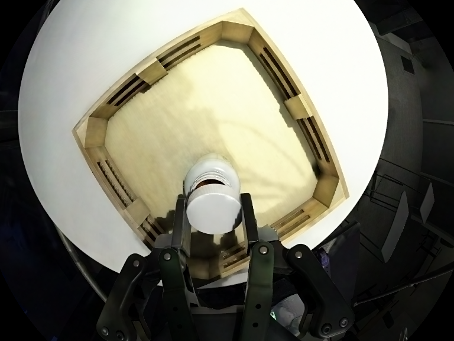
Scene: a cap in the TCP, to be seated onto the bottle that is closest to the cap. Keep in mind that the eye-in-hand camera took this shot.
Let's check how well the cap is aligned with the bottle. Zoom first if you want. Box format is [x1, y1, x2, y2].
[150, 160, 250, 260]
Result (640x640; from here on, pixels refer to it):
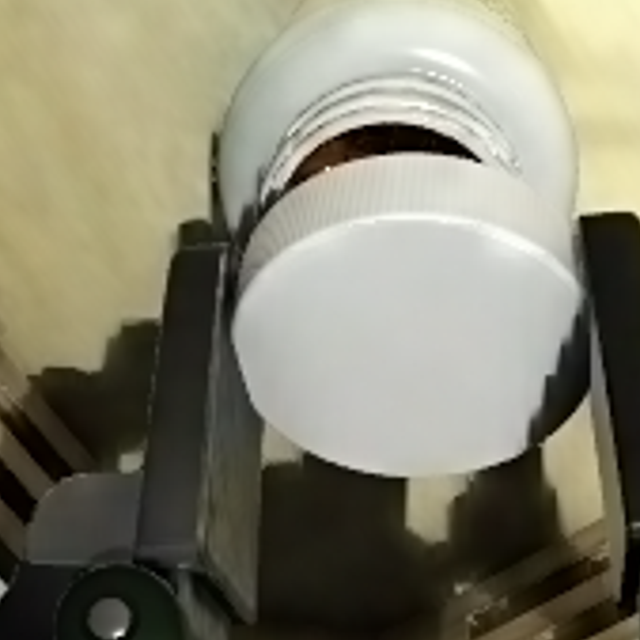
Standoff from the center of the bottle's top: 19 mm
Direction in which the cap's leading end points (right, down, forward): [-0.05, -0.50, 0.87]
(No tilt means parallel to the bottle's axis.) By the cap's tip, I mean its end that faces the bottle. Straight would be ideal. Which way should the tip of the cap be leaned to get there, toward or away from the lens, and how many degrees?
Away from the lens, 18.1°
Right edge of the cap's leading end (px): (589, 301)
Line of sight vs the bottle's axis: 20.6°
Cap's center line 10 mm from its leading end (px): (415, 357)
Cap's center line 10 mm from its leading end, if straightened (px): (414, 334)
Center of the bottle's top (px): (392, 239)
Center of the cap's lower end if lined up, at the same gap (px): (388, 295)
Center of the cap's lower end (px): (415, 296)
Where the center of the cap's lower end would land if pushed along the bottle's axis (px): (416, 240)
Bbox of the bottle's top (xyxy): [259, 110, 525, 358]
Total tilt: 18.2°
